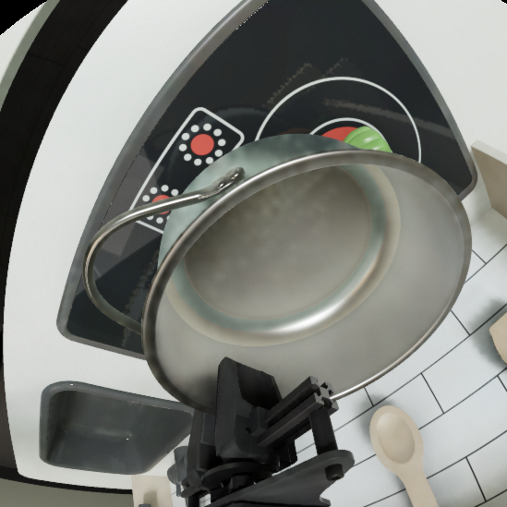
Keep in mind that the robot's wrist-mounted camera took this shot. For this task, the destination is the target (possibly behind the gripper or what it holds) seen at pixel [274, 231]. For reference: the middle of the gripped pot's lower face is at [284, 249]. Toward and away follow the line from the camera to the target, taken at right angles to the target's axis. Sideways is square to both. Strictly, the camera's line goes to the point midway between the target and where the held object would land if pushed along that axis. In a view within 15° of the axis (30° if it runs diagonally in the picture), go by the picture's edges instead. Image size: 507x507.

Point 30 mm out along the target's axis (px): [290, 258]
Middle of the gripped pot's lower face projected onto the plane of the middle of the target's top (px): [263, 214]
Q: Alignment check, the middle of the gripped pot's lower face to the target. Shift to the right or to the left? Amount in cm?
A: 0.02 cm right
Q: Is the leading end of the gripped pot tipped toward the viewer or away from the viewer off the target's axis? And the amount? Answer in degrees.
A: 2° toward
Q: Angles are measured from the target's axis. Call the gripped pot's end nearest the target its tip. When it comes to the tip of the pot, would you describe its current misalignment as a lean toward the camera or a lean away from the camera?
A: Toward
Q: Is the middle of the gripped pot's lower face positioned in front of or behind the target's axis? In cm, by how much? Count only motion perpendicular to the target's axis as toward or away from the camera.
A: 1.40 cm in front
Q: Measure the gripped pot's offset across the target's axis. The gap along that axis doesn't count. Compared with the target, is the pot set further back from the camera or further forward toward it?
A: Further forward
